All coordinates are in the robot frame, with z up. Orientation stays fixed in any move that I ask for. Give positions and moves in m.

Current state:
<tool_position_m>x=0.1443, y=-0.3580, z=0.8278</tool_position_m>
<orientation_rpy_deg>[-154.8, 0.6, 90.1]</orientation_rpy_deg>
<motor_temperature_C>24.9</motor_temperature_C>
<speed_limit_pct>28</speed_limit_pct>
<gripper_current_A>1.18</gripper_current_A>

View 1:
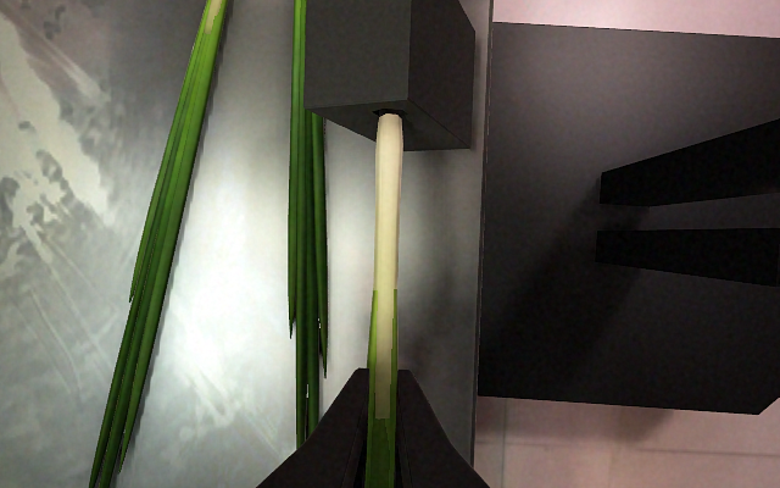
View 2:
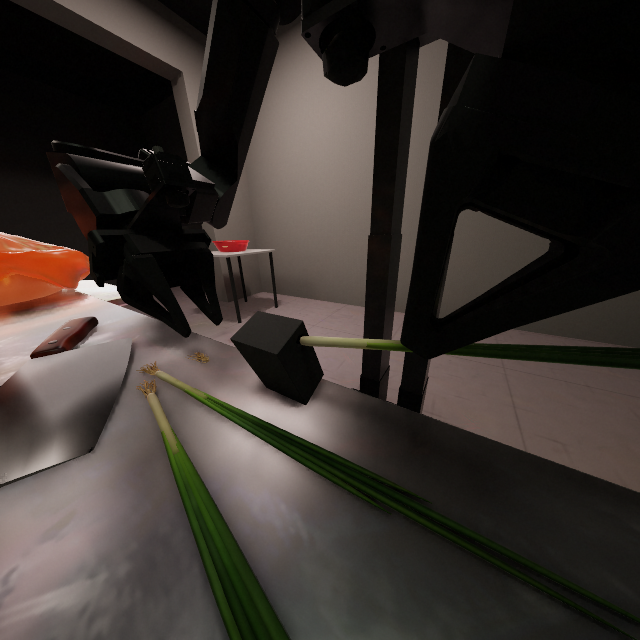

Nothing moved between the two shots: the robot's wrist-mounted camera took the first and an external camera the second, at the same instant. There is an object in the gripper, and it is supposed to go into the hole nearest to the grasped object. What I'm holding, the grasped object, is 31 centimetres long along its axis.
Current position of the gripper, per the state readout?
x=0.1443, y=-0.3580, z=0.8278

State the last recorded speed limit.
28%
